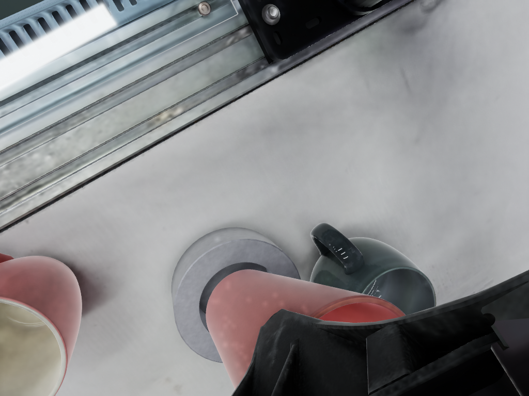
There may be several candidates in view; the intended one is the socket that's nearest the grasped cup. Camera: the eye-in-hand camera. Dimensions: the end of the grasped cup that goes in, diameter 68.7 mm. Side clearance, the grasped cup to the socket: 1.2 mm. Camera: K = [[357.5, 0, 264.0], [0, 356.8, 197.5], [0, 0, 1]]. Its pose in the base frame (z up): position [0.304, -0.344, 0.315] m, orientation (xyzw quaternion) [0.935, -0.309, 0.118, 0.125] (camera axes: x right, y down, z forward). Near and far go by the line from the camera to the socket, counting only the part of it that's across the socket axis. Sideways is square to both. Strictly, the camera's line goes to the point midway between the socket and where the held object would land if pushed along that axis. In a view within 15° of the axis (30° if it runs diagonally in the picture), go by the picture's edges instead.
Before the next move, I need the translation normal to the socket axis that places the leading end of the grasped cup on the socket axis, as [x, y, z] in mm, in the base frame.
[-0.8, -9.1, 0.0]
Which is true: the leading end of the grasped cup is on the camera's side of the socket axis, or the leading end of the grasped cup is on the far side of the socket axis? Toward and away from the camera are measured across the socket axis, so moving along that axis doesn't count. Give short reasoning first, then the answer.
Leading end at (243, 308), socket at (241, 302)
Gap along the axis ≈ 25.5 mm
Pushed straight in, it lands at (236, 294)
Its miss has a component of 9.7 px towards the camera
Scale that way ≈ 1.07 px/mm
Offset = 9.7 / 1.07 = 9.1 mm
So: camera's side
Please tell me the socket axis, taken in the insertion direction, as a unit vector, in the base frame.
[0.00, 0.00, -1.00]
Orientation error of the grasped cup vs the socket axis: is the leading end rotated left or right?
left
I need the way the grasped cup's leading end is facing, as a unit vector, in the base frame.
[-0.19, -0.04, -0.98]
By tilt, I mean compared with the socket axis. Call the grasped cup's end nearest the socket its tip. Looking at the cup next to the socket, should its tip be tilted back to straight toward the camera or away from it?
Its tip should be tilted back toward the camera.
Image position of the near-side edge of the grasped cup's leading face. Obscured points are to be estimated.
(225, 276)
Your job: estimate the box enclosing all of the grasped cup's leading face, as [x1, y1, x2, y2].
[205, 269, 278, 348]
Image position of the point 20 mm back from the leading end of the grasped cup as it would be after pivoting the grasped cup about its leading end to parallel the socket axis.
(250, 321)
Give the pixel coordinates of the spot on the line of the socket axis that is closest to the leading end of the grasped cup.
(249, 317)
